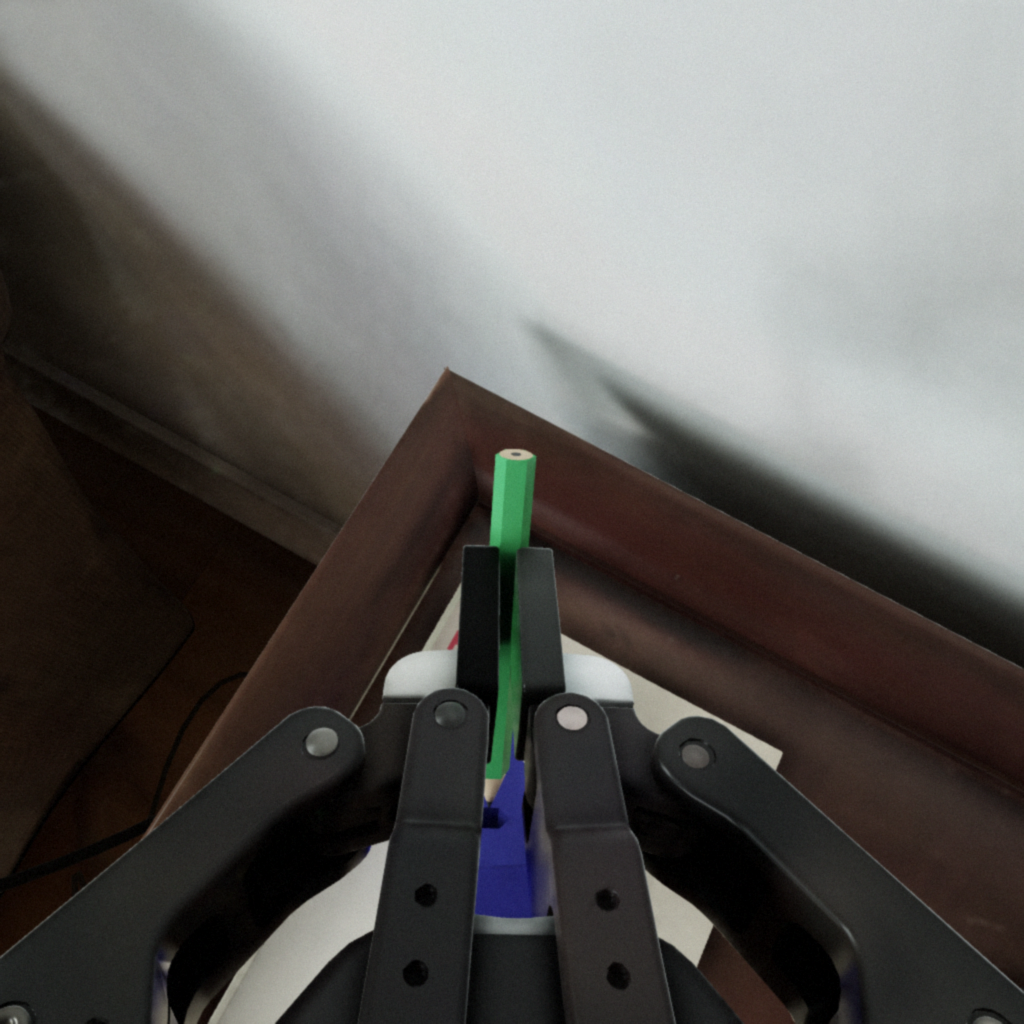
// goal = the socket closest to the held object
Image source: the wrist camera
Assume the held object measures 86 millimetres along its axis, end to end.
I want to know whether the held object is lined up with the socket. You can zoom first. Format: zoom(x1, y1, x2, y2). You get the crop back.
zoom(400, 680, 590, 870)
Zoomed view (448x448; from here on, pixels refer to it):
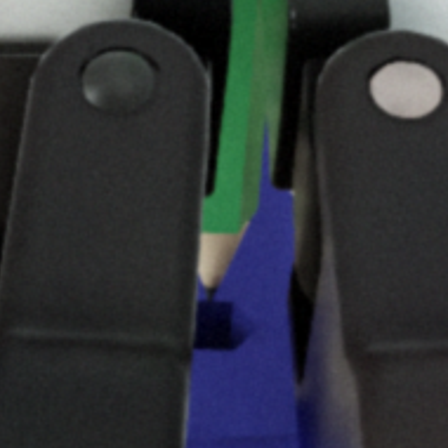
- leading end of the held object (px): [209, 301]
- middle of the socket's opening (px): [211, 324]
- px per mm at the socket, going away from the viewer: 6.2
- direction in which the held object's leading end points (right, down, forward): [-0.07, 0.92, 0.38]
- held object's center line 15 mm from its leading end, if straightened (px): [219, 164]
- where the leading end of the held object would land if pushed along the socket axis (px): [208, 323]
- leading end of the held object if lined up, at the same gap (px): [213, 302]

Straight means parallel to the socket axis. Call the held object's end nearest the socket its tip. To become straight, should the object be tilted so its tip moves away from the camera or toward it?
It should be tilted so its tip moves toward the camera.

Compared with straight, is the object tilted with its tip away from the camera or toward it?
It's tilted with its tip away from the camera.
